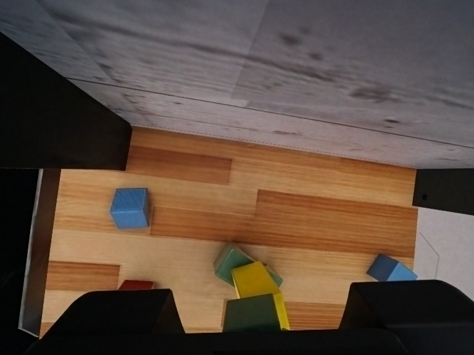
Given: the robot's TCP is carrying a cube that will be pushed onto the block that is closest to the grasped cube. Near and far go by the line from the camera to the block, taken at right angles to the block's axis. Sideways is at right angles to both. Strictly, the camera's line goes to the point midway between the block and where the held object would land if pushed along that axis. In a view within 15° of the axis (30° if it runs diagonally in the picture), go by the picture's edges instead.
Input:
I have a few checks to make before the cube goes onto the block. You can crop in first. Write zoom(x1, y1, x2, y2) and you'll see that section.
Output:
zoom(170, 215, 310, 355)
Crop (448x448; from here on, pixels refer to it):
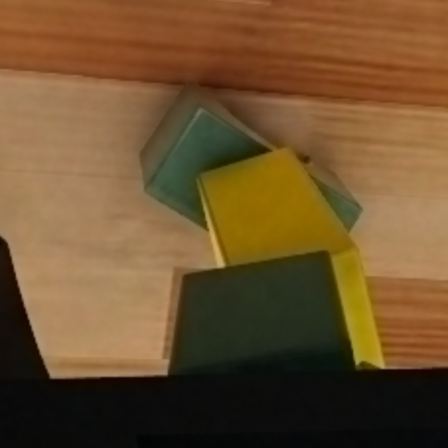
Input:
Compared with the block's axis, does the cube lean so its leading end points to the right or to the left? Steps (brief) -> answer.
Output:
Leading end at (268, 332)
10 mm back along its center line: (270, 366)
If it were straight, that would be at (280, 366)
The difference has a component of 9.4 px to the left
At about 5.66 px/mm, that's 9.4 / 5.66 = 1.7 mm
Its rear end leans asin(1.7 / 10) = 10° that way, so its leading end points to the right
Answer: Right
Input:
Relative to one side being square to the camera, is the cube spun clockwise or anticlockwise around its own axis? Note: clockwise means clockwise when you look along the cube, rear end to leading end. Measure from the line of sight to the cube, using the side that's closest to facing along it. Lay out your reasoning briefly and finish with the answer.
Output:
Across its leading end, its midline runs from (193, 345) to (343, 319)
Square to the camera, that would run from (192, 336) to (344, 328)
So it's rolled about 7° anticlockwise
Answer: Anticlockwise
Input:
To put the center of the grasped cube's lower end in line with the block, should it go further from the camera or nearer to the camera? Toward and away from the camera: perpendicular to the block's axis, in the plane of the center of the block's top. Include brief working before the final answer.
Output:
Leading end at (268, 332), block at (311, 330)
Gap along the axis ≈ 14.4 mm
Pushed straight on, it lands at (253, 291)
Its miss has a component of 60.8 px nearer to the camera
Scale that way ≈ 4.49 px/mm
Offset = 60.8 / 4.49 = 13.5 mm
Answer: Further
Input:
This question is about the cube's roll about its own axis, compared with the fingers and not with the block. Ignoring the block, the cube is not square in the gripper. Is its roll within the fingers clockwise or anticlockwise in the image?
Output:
Anticlockwise
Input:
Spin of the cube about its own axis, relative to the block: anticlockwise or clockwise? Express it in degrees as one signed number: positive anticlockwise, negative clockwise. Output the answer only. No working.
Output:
-3
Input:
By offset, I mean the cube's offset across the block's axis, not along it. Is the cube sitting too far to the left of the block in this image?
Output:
Yes
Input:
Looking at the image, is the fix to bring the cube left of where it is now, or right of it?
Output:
The fix is to bring it right.
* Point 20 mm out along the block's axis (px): (340, 394)
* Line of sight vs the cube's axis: 32 deg
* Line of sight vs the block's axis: 35 deg
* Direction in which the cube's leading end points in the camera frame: [0.03, -0.02, 1.00]
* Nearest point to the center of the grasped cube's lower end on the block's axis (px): (331, 374)
